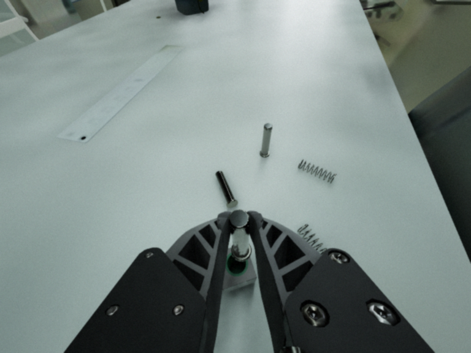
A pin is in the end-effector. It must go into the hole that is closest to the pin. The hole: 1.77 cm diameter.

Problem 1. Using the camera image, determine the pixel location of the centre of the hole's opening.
(236,263)

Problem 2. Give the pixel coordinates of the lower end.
(241,250)

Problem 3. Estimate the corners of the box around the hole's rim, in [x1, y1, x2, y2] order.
[227, 253, 245, 273]

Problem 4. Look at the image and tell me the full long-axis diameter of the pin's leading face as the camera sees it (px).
21 px

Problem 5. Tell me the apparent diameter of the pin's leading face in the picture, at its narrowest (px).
20 px

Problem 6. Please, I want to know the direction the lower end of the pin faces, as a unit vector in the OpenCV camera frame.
[0.05, 0.63, 0.78]

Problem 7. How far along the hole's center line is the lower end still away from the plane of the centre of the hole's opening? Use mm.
Hard to tell when looking along the axis: probably 26 to 46 mm. A look from the side would settle it.

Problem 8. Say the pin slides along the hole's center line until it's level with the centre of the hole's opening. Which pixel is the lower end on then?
(241,259)

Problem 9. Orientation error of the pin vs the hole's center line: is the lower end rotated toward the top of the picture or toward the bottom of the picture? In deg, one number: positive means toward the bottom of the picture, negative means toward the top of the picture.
+4

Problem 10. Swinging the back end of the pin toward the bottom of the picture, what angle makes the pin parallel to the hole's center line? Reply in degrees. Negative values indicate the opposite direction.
+4

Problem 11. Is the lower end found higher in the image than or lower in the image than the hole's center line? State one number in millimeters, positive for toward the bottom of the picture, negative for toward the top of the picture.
-3.6
